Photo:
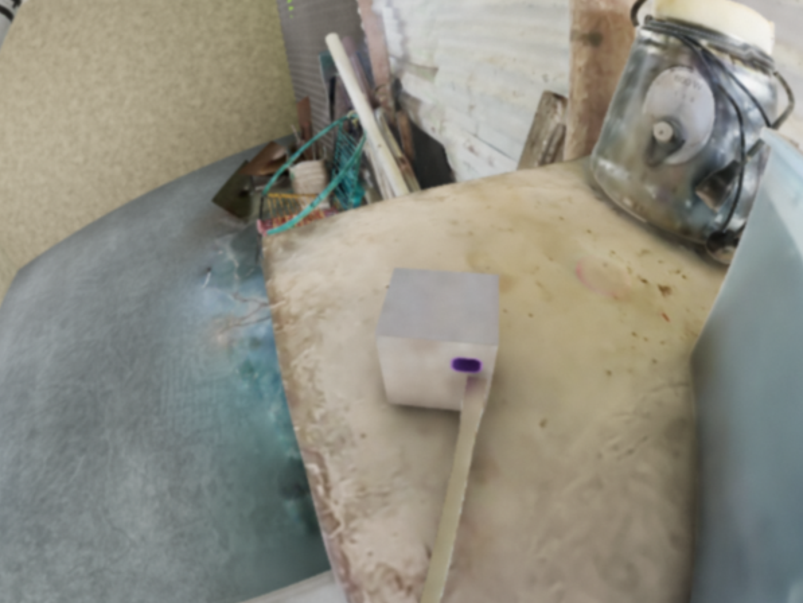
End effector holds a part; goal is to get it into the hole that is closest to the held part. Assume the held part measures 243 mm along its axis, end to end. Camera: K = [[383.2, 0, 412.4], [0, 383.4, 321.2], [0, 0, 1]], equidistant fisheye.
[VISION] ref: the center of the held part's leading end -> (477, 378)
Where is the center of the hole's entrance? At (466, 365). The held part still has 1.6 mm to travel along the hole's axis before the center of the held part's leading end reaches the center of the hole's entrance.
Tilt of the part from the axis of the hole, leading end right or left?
right
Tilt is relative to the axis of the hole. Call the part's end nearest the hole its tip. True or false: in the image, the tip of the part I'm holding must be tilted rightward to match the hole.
False
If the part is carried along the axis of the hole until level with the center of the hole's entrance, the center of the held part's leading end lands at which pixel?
(477, 374)
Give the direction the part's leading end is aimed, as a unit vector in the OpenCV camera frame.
[0.24, -0.69, 0.68]
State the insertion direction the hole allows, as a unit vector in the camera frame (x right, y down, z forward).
[0.16, -0.73, 0.67]
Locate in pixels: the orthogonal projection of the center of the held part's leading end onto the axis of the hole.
(466, 368)
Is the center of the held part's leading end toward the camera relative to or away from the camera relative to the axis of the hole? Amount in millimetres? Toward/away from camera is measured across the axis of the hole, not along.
away, 5.7 mm
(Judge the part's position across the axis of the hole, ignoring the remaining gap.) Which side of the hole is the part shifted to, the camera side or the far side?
The far side, 5.7 mm.
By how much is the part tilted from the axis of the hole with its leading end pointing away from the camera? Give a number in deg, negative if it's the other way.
2
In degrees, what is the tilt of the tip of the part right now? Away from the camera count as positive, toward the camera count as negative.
+2°
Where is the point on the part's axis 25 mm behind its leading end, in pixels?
(467, 433)
